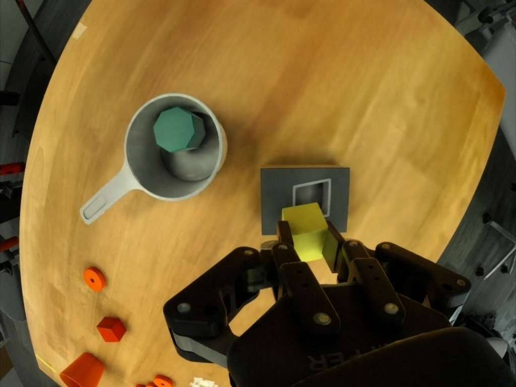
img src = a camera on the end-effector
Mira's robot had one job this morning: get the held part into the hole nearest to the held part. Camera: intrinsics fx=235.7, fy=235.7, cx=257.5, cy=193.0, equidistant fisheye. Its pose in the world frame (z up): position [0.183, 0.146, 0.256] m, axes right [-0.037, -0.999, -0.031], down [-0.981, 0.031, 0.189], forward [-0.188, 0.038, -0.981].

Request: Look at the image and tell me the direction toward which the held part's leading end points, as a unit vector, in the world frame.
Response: [0.34, 0.02, -0.94]

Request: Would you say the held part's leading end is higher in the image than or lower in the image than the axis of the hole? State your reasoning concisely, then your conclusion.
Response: Leading end at (298, 219), hole at (311, 201)
Gap along the axis ≈ 20.0 mm
Pushed straight in, it lands at (295, 212)
Its miss has a component of 11.4 px toward the bottom of the picture
Scale that way ≈ 1.11 px/mm
Offset = 11.4 / 1.11 = 10.3 mm
So: lower

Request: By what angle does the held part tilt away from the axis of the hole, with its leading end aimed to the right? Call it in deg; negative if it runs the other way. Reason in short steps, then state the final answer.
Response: Leading end at (298, 219)
30 mm back along its center line: (304, 244)
If it were straight, that would be at (304, 232)
The difference has a component of 1.2 px to the right
At about 1.43 px/mm, that's 1.2 / 1.43 = 0.8 mm
Its rear end leans asin(0.8 / 30) = 2° that way, so its leading end points to the left
So: -2

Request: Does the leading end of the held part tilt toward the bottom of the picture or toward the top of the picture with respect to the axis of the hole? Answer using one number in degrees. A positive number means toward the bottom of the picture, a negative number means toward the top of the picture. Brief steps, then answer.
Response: Leading end at (298, 219)
30 mm back along its center line: (304, 244)
If it were straight, that would be at (304, 232)
The difference has a component of 13.6 px toward the bottom of the picture
At about 1.35 px/mm, that's 13.6 / 1.35 = 10.1 mm
Its rear end leans asin(10.1 / 30) = 20° that way, so its leading end points toward the top of the picture
So: -20

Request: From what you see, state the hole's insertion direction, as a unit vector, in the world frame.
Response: [0.00, 0.00, -1.00]

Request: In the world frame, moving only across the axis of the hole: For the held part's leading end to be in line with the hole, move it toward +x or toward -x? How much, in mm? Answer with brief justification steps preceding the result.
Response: Move to the right ≈ 14.0 mm, along [-0.04, -1.00, 0.00]
Move toward the bottom of the picture ≈ -10.3 mm, along [-1.00, 0.04, 0.00]
x: 14.0 × -0.04 + -10.3 × -1.0 = 9.7 mm
So: +x, 9.7 mm
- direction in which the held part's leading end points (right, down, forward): [0.00, -0.51, 0.86]
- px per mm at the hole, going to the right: 1.1
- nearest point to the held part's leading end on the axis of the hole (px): (316, 206)
